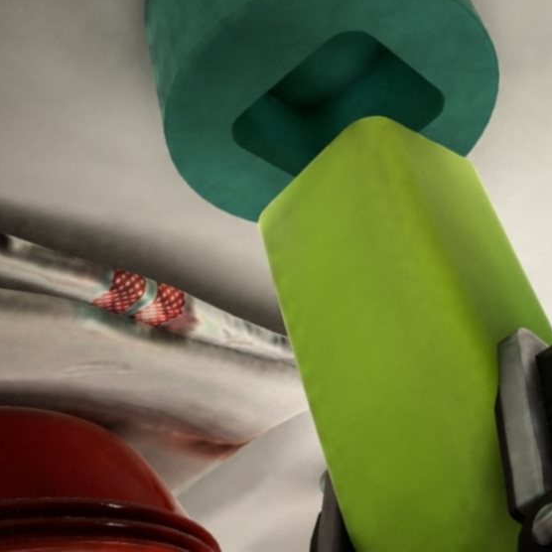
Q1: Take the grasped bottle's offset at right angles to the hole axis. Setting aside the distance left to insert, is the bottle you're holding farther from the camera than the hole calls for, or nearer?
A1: Farther

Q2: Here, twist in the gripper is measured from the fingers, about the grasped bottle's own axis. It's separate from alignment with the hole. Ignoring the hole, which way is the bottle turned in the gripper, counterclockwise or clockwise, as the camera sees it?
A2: It's turned counterclockwise in the gripper.

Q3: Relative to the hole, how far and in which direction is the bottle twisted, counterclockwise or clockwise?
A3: It's twisted 7° counterclockwise.
